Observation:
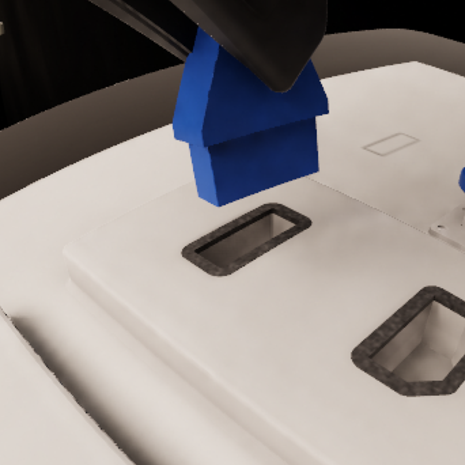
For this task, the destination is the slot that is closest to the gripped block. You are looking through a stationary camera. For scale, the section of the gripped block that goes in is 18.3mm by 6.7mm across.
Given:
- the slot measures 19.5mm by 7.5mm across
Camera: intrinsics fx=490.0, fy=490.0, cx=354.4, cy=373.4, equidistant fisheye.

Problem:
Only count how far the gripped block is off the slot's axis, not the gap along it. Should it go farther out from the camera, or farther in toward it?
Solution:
Farther out from the camera, 3.9 mm.
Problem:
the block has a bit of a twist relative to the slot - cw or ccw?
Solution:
cw
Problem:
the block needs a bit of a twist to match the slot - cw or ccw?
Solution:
ccw
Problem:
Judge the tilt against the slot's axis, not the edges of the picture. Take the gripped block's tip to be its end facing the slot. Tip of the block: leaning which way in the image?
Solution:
Right
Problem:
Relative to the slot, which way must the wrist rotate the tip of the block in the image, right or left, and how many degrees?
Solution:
Left, 7.0 degrees
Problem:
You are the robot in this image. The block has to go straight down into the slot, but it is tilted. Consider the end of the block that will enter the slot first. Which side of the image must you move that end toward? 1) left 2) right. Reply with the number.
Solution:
1
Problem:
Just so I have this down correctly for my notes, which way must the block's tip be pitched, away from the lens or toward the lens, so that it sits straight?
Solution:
Away
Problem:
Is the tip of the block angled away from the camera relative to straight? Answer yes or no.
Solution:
no
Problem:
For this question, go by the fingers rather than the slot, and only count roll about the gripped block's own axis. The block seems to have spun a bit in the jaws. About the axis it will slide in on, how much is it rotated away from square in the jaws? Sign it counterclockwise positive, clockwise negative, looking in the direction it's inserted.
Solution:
-7.2°
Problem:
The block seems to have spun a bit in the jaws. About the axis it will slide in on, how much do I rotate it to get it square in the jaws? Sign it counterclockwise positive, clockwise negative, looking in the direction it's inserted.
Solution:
7.2°
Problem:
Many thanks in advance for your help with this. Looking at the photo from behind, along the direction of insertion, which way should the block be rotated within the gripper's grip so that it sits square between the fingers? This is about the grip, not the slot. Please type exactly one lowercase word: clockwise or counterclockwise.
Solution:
counterclockwise
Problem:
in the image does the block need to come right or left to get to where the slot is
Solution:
left
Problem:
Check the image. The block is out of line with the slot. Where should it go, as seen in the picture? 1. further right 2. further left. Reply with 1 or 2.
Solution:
2
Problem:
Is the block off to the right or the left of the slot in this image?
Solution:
The right
